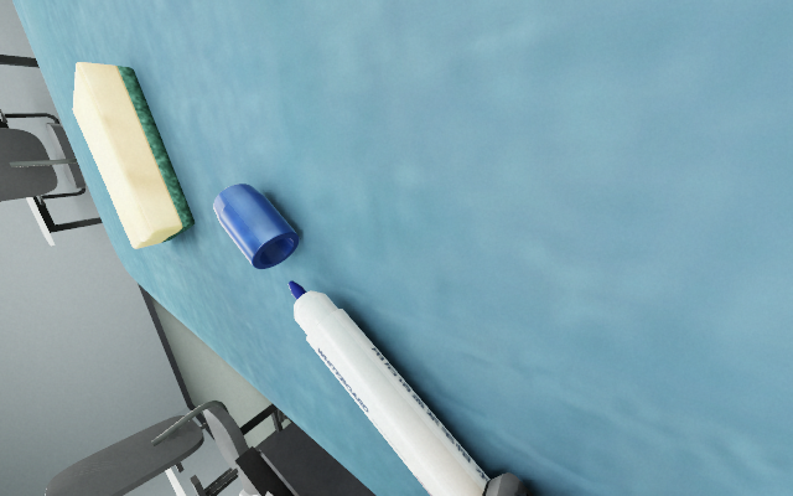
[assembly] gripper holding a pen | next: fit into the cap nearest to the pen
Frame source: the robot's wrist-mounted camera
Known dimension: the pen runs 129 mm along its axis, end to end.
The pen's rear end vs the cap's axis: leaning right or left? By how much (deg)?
1 degree right

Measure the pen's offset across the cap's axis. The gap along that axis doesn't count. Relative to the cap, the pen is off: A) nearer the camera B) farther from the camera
B

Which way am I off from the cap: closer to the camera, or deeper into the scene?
Deeper into the scene.

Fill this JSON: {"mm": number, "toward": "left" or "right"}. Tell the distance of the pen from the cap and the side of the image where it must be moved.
{"mm": 3.1, "toward": "right"}

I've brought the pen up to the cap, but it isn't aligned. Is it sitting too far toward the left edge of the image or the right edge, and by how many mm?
The left edge, 3.1 mm

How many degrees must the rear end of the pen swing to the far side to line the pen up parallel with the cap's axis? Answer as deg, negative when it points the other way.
0
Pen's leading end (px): (290, 282)
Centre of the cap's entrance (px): (277, 251)
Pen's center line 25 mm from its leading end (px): (334, 334)
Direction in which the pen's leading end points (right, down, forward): [-0.68, -0.69, 0.25]
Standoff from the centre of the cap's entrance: 12.1 mm
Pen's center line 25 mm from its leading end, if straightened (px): (332, 335)
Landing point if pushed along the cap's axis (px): (271, 258)
